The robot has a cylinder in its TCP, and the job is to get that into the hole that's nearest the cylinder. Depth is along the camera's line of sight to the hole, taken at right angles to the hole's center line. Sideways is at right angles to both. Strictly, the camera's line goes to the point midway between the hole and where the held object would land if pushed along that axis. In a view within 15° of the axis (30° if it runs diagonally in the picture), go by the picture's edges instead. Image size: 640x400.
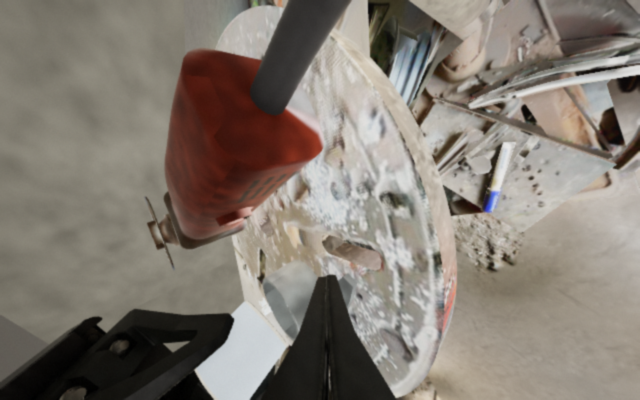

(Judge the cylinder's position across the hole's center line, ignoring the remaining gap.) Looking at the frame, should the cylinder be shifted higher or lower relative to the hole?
Higher
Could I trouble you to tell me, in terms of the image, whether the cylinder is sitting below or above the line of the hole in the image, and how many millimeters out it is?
Below, 1.0 mm
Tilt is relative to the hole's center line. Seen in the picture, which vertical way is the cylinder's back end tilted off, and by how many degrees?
Down, 14°
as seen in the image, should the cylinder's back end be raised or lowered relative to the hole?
it should be raised.
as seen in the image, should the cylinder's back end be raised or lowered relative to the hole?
it should be raised.
